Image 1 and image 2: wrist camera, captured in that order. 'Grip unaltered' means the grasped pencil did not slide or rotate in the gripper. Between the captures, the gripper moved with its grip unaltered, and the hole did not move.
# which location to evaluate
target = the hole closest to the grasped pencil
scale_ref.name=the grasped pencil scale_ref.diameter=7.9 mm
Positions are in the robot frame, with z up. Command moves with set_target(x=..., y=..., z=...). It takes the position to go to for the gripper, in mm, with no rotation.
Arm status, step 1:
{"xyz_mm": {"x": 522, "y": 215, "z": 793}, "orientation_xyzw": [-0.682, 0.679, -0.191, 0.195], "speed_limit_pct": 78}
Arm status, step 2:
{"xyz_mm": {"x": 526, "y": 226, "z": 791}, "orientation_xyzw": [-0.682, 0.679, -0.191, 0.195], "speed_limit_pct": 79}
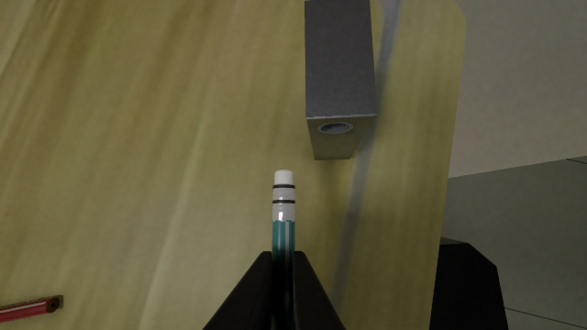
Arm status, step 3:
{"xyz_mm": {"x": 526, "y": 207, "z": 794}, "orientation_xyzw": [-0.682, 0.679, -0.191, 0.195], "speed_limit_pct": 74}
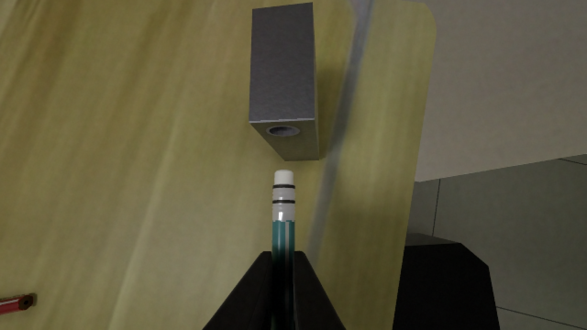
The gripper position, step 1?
{"x": 522, "y": 215, "z": 793}

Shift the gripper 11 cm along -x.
set_target(x=416, y=207, z=794)
